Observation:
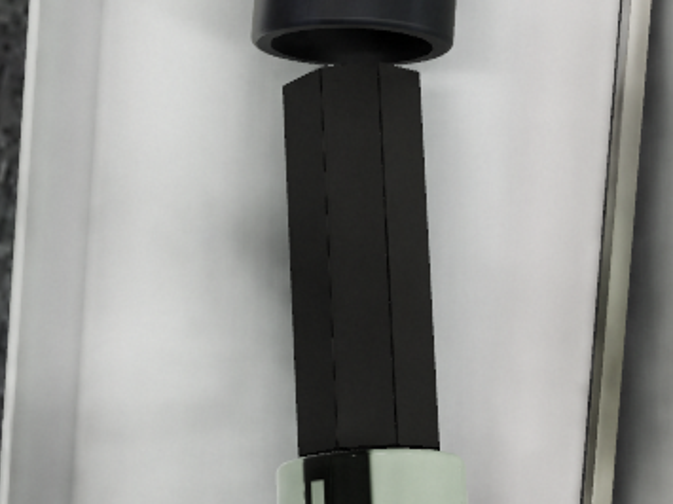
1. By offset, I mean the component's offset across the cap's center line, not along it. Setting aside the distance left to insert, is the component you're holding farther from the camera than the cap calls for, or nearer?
Farther
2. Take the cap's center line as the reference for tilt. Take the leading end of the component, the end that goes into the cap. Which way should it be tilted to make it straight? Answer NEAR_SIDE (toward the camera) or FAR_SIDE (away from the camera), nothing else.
NEAR_SIDE
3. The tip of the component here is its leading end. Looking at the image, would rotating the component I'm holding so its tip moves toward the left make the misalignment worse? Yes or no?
Yes
